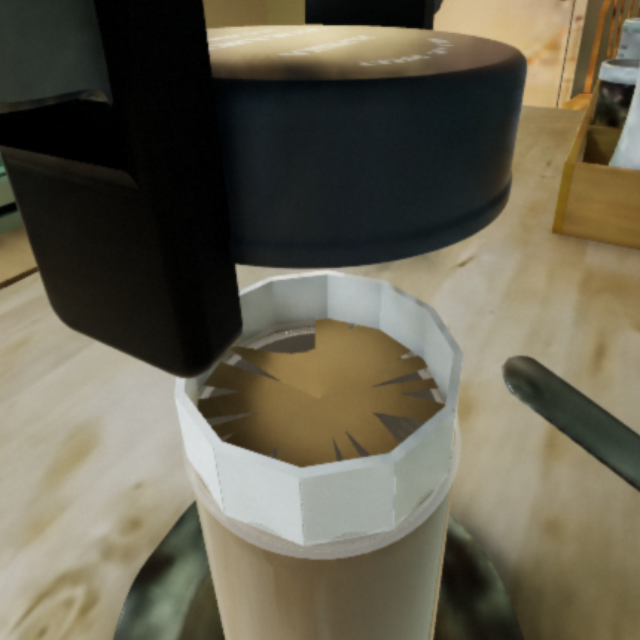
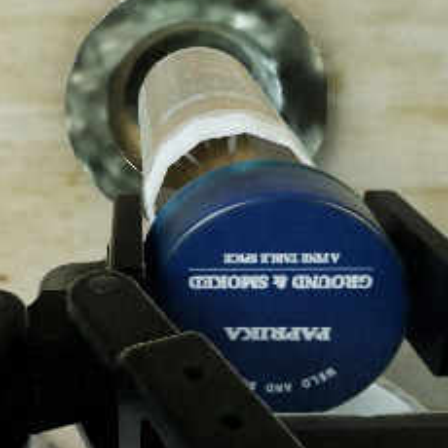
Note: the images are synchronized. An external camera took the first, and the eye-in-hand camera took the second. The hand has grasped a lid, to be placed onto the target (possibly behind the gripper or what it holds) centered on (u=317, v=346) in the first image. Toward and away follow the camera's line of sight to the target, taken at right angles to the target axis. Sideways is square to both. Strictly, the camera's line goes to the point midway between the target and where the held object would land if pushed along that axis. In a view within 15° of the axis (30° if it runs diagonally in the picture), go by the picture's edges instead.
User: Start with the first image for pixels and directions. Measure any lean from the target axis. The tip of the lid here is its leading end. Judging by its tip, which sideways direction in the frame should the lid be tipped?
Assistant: Right

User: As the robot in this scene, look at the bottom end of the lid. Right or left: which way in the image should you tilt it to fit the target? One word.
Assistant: right

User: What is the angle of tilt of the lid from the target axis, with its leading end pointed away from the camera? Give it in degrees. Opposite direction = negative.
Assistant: 0.8

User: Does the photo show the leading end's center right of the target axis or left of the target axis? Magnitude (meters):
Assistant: left, 0.0004 m

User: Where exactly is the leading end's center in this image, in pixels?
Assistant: (306, 166)

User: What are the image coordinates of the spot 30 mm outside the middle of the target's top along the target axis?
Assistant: (309, 173)

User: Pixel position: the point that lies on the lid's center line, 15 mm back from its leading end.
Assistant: (306, 52)

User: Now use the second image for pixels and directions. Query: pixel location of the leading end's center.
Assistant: (261, 270)

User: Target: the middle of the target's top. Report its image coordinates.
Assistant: (237, 212)

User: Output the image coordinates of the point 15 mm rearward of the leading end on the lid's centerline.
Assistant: (276, 312)

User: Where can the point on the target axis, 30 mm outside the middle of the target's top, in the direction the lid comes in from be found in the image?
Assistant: (259, 270)

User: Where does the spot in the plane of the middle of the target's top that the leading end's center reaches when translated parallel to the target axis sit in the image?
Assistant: (237, 210)

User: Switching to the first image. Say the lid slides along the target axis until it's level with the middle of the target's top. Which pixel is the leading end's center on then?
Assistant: (314, 345)

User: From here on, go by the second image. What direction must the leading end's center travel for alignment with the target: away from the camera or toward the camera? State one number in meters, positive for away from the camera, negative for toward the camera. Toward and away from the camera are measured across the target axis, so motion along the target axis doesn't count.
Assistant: 0.0004
